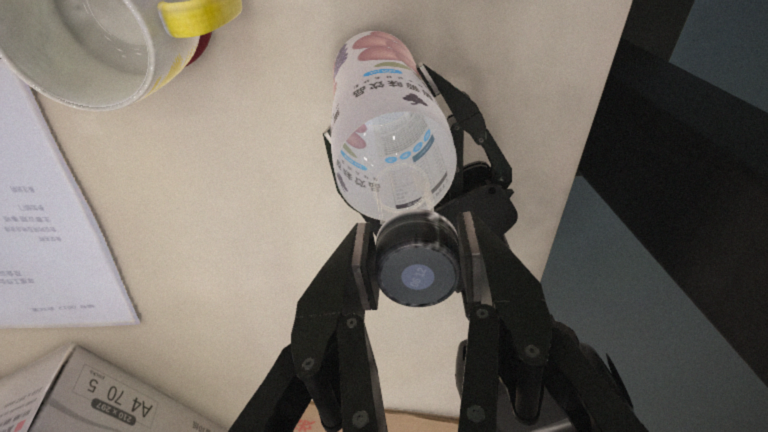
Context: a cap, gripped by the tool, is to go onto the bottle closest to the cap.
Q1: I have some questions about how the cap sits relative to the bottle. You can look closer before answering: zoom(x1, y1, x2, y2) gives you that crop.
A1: zoom(300, 120, 510, 330)
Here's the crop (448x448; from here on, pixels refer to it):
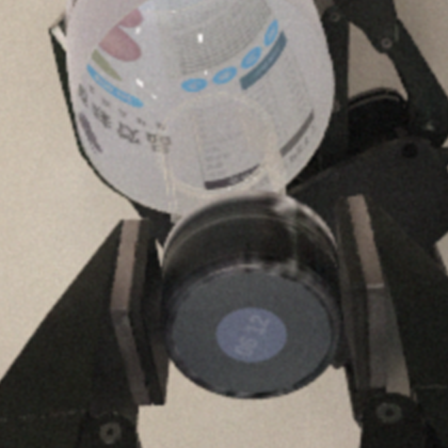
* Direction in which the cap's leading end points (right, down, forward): [0.05, -0.53, 0.85]
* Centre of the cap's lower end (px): (250, 263)
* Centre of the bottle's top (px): (228, 196)

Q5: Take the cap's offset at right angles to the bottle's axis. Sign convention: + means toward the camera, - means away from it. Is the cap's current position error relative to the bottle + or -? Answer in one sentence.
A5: The error is +.

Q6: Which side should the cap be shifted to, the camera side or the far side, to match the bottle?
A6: The far side, 5.3 mm.

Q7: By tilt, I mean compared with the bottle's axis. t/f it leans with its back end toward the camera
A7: true

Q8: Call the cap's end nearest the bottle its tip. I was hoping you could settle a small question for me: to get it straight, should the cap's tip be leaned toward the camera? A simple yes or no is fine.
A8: Yes
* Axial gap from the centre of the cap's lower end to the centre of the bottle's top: 27.3 mm
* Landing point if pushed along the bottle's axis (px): (228, 175)
